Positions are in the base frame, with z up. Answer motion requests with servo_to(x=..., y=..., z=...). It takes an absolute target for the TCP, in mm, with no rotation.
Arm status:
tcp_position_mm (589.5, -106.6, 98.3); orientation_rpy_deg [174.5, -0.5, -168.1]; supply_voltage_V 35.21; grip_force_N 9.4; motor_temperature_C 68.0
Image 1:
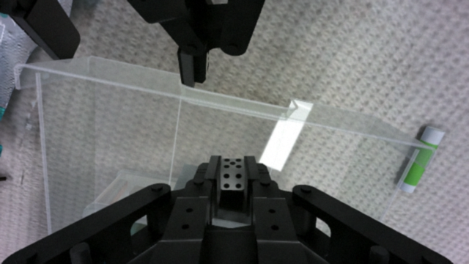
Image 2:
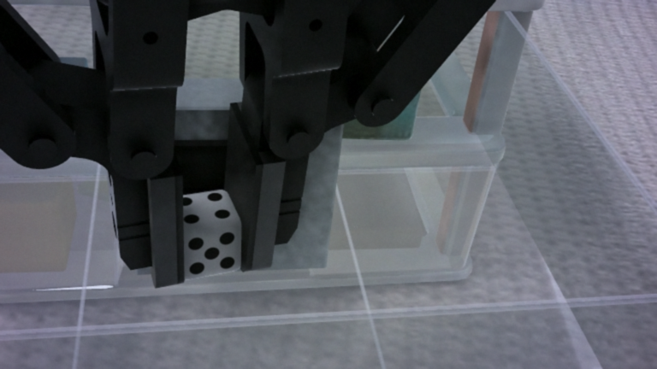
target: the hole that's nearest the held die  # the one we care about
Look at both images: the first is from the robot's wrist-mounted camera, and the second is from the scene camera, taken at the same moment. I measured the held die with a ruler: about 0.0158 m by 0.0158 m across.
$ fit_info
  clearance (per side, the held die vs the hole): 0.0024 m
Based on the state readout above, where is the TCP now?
(589.5, -106.6, 98.3)

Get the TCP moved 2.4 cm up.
servo_to(x=589.5, y=-106.6, z=122.3)

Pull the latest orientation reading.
[174.5, -0.5, -168.1]
